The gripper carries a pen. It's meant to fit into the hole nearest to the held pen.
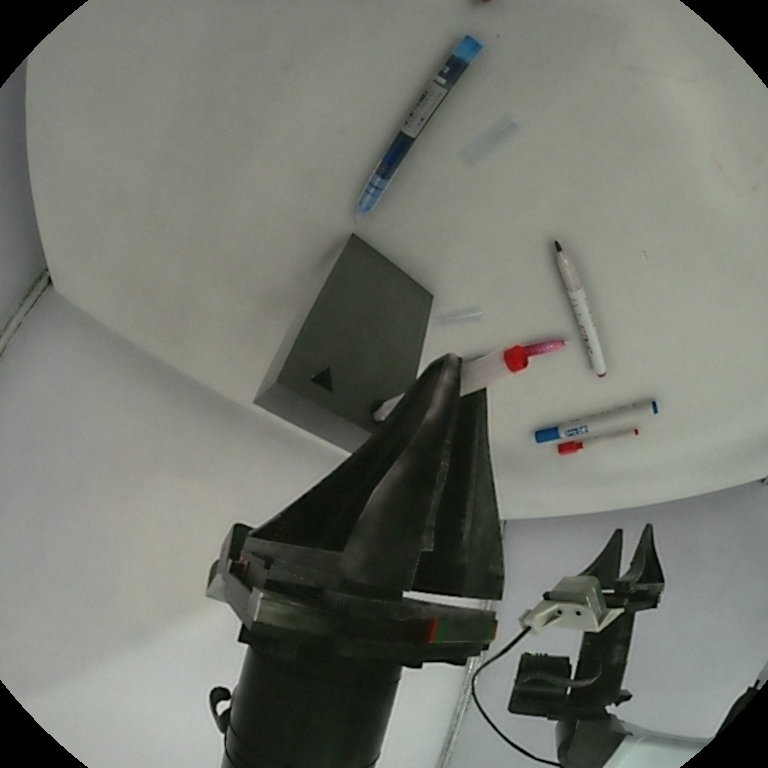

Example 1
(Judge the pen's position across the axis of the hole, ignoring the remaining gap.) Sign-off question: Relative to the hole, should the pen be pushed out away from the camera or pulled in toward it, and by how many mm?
Out away from the camera, 6 mm
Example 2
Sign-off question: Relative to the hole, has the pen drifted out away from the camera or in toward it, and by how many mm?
In toward the camera, 6 mm
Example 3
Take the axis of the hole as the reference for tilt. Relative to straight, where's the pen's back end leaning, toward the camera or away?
It's leaning toward the camera.
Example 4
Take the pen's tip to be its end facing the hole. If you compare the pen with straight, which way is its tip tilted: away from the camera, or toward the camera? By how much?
Away from the camera, 3 degrees
